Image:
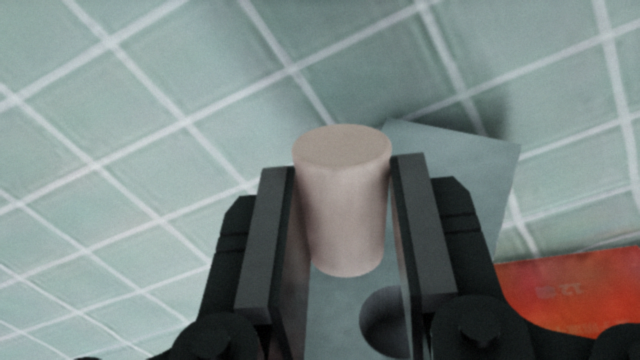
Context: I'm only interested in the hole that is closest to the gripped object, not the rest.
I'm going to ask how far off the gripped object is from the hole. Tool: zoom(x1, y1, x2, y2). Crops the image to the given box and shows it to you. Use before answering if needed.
zoom(170, 20, 510, 360)
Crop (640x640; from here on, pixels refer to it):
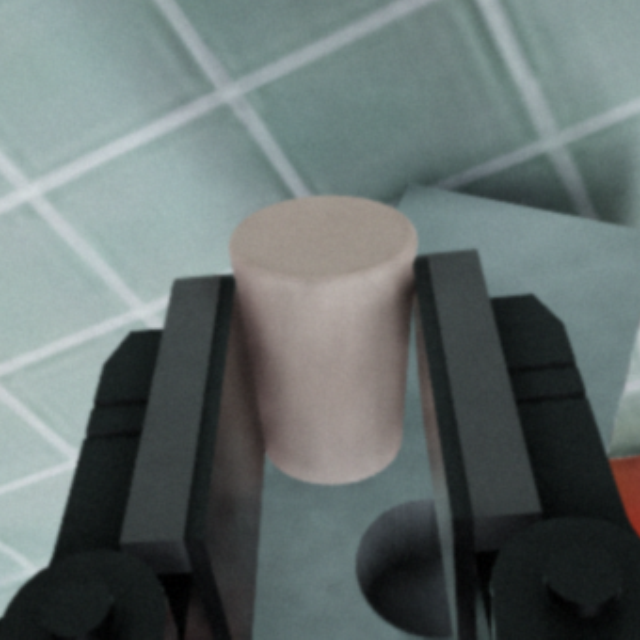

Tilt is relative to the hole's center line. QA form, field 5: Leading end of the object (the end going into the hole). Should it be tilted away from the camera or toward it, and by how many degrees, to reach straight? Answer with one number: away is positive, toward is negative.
14°

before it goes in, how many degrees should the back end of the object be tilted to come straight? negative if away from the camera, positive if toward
+14°

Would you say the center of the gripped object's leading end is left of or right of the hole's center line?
Left

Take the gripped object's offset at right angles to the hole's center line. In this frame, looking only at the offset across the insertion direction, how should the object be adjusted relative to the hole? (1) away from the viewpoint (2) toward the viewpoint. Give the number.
1

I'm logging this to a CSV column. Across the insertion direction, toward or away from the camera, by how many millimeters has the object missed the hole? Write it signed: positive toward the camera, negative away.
2.5
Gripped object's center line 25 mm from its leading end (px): (322, 250)
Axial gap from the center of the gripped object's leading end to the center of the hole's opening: 31.5 mm
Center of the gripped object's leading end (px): (332, 441)
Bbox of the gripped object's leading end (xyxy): [263, 399, 402, 487]
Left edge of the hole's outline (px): (355, 563)
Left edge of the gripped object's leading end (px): (263, 441)
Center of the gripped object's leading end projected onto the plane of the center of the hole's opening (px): (342, 579)
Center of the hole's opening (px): (433, 565)
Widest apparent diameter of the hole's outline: 158 px
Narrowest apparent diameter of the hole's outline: 138 px
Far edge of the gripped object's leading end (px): (335, 399)
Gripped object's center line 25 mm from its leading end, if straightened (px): (321, 287)
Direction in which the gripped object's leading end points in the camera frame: [0.06, 0.86, 0.51]
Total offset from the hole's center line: 12.7 mm
